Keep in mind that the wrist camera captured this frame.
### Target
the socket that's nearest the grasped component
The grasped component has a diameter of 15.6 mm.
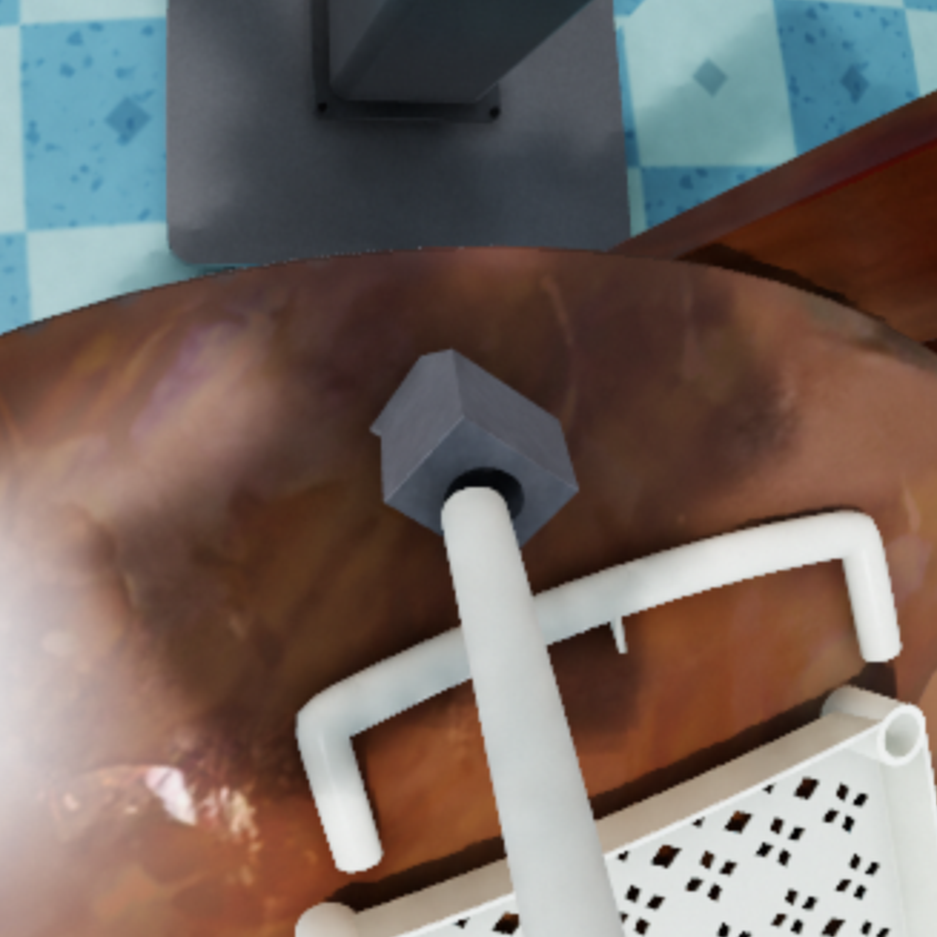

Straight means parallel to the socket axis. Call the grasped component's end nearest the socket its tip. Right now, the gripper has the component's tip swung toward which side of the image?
Left
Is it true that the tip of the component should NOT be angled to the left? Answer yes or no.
yes
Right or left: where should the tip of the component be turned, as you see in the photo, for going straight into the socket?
right
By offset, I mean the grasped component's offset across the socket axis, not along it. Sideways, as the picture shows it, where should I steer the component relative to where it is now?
Further right
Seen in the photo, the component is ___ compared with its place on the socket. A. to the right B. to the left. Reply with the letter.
B
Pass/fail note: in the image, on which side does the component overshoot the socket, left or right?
Left
